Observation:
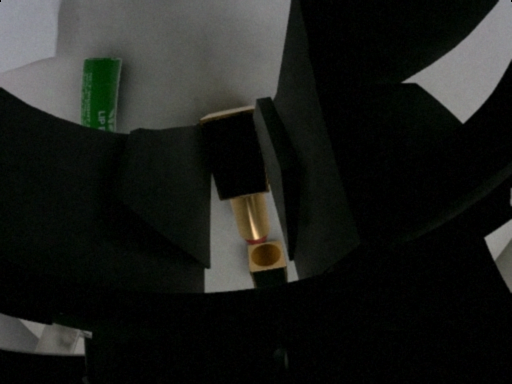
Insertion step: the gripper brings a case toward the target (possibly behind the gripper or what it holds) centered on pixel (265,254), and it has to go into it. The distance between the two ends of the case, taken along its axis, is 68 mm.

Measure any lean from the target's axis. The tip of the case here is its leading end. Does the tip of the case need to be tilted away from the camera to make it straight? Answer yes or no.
yes

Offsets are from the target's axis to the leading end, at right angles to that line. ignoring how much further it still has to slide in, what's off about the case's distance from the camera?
it's too close

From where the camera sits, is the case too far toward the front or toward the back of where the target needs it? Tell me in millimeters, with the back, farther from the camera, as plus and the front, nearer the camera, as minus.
-6.4 mm

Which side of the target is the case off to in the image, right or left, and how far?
Left, 3.4 mm
